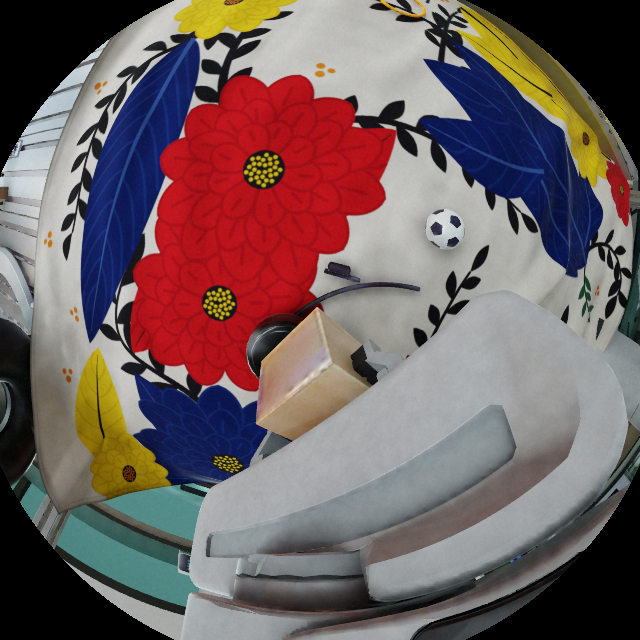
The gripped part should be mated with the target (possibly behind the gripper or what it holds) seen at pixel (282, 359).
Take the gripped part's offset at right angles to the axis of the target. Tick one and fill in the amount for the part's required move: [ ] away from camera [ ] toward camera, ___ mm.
Away from camera, 7 mm
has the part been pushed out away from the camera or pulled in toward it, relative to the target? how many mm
pulled in toward the camera, 7 mm
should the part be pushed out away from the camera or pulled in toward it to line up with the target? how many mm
pushed out away from the camera, 7 mm
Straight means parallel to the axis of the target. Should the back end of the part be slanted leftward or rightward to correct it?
It should be slanted leftward.
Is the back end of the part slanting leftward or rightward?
It slants rightward.
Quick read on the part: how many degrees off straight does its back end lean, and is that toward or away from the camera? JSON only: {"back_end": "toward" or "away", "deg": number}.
{"back_end": "away", "deg": 8}
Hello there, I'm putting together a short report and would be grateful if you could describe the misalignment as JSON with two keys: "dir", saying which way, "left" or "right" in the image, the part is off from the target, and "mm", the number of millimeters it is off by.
{"dir": "right", "mm": 26}
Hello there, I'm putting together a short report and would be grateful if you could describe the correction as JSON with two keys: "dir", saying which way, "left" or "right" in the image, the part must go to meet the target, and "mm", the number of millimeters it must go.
{"dir": "left", "mm": 26}
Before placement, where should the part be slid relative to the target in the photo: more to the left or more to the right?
It should be slid more to the left.
